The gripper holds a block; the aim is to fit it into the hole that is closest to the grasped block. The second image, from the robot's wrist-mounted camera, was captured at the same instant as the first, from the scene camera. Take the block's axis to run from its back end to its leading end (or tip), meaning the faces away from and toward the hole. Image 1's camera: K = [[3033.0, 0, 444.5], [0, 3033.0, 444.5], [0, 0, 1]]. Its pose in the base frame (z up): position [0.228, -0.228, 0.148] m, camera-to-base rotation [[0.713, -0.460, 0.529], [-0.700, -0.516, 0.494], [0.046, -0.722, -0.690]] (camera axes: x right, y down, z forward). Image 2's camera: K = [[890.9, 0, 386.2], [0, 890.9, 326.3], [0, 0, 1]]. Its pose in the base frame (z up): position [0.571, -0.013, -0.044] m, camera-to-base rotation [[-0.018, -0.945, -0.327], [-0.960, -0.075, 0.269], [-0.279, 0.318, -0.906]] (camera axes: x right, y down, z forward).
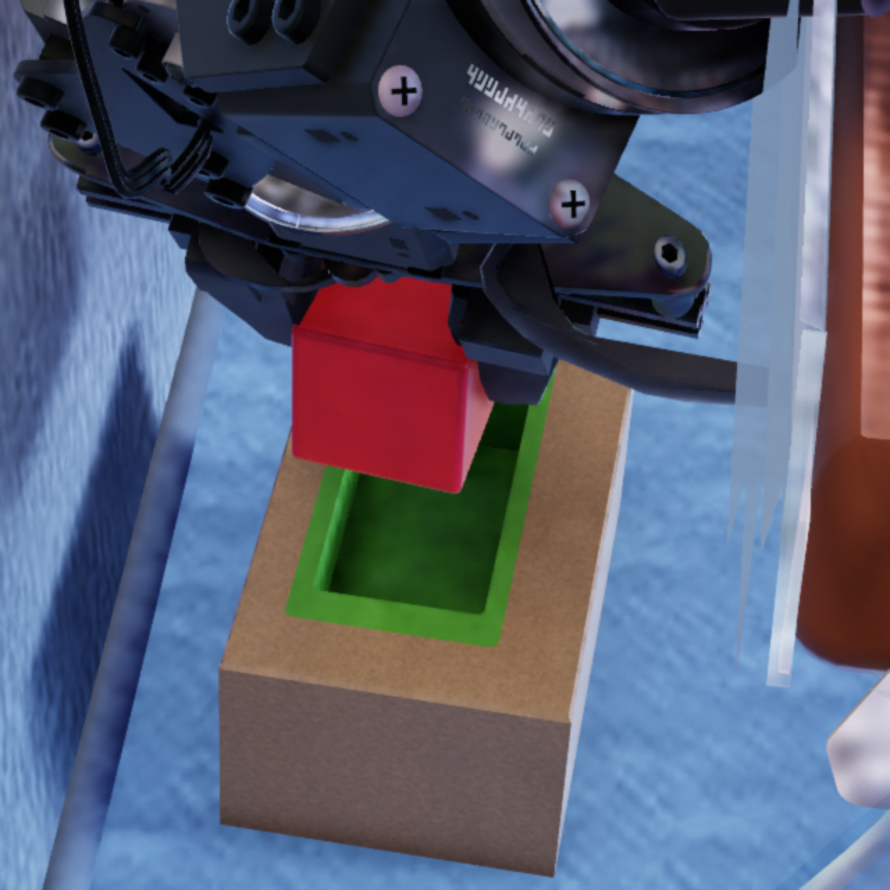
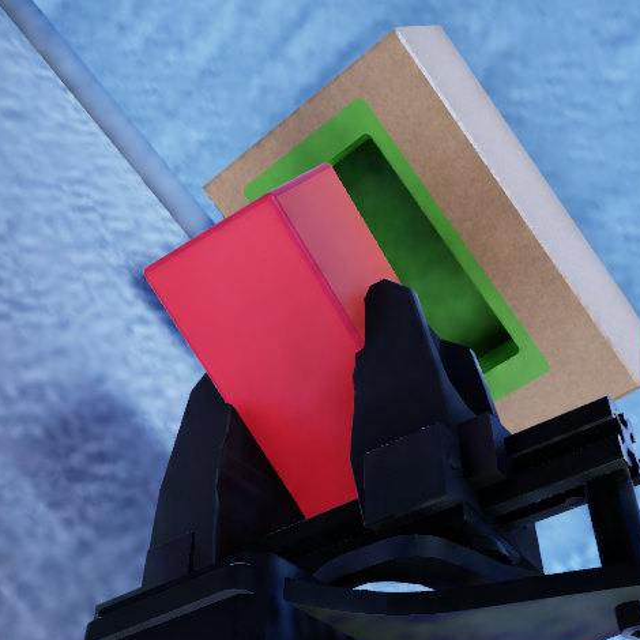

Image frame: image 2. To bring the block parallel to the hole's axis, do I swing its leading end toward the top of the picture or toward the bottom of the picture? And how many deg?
Down, 1 degree

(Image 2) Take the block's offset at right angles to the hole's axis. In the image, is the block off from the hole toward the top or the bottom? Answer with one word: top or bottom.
bottom

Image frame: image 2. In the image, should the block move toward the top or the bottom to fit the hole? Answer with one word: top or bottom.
top

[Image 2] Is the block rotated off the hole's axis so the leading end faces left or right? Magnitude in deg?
Left, 1 degree

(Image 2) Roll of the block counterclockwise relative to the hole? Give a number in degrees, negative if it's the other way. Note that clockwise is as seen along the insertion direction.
-6

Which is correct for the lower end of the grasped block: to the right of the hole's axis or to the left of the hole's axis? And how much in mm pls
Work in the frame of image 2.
Left, 1.3 mm

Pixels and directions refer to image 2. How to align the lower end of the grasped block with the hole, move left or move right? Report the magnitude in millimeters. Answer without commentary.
Right, 1.3 mm
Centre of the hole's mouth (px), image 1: x=426, y=482
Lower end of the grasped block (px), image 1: x=422, y=361
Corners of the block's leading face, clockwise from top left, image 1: x=388, y=236, x=546, y=269, x=459, y=497, x=289, y=459
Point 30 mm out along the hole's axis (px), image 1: x=434, y=360
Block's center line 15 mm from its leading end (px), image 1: x=425, y=297
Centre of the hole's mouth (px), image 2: x=394, y=278
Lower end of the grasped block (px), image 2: x=348, y=324
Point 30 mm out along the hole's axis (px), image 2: x=353, y=318
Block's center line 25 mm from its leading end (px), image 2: x=304, y=372
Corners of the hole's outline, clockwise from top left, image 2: x=269, y=206, x=367, y=131, x=521, y=351, x=418, y=412
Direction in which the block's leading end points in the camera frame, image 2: [0.27, -0.34, 0.90]
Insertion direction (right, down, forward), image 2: [0.28, -0.32, 0.91]
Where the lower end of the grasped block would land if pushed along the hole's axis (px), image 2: x=388, y=284
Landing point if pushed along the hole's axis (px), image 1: x=415, y=482

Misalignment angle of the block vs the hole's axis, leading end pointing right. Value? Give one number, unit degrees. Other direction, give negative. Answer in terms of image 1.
0
